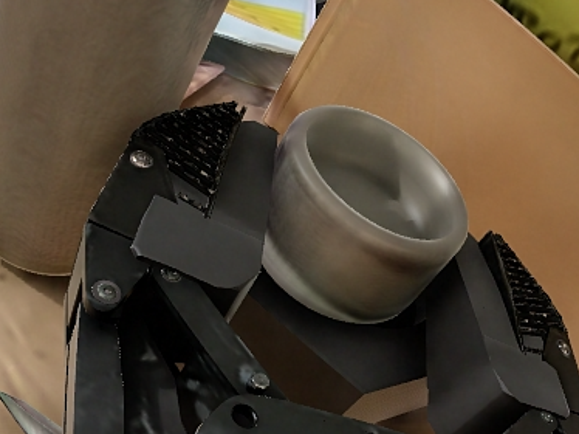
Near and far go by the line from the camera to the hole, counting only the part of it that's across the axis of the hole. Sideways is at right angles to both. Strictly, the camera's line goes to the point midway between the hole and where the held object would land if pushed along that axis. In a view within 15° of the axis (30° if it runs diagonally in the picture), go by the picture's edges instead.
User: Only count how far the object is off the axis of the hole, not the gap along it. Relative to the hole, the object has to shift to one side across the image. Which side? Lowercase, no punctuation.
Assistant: right
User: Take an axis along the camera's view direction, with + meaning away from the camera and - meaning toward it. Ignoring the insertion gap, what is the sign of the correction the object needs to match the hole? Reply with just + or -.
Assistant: +
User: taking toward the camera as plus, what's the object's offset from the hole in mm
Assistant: +11 mm
